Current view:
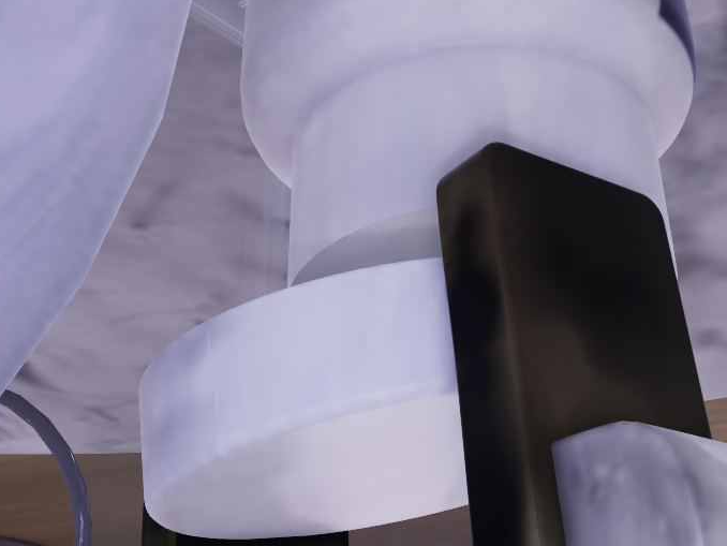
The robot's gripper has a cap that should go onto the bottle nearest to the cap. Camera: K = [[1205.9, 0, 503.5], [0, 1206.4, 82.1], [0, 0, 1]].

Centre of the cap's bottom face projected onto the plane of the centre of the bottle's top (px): [383, 294]
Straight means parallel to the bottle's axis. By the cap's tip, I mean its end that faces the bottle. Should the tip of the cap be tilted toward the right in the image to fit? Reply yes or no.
yes
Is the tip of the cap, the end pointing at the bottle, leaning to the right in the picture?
No
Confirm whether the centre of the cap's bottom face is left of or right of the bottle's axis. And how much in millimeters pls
Left, 10.3 mm
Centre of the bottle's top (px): [483, 301]
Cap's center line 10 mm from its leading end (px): [402, 455]
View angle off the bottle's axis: 64°
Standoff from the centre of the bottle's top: 6.6 mm
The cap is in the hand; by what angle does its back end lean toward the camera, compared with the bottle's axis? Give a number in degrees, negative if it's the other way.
-6
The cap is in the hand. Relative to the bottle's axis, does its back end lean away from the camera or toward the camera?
Away
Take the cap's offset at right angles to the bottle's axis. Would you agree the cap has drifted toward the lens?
Yes
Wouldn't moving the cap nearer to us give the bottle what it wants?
No
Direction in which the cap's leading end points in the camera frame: [-0.21, -0.84, 0.49]
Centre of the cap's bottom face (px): [384, 354]
